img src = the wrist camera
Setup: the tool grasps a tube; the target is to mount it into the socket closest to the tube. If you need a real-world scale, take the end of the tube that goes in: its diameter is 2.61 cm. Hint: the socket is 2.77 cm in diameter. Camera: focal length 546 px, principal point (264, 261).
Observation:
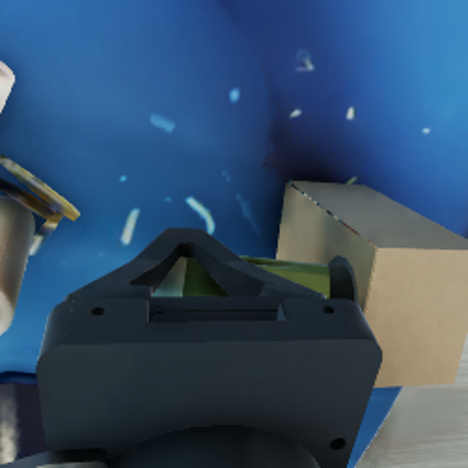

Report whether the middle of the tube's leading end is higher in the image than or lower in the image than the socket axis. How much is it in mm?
0 mm

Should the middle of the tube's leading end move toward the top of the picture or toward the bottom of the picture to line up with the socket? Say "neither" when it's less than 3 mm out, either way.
neither

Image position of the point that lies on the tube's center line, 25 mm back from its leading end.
(255, 292)

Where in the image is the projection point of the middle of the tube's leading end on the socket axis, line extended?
(330, 300)

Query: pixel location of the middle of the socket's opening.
(338, 300)

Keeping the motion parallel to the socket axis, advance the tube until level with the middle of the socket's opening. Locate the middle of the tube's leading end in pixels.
(330, 299)

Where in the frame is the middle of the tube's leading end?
(322, 299)

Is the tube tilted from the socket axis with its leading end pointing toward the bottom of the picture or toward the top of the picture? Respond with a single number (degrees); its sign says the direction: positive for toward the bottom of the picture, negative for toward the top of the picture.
+6

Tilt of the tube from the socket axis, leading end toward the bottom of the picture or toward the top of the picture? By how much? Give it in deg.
6 degrees down

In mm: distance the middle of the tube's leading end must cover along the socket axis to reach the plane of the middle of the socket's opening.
3 mm

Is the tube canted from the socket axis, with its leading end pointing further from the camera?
No

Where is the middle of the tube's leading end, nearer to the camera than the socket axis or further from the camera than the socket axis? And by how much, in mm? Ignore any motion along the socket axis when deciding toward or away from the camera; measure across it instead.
7 mm further

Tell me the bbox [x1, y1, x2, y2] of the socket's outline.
[323, 262, 355, 339]
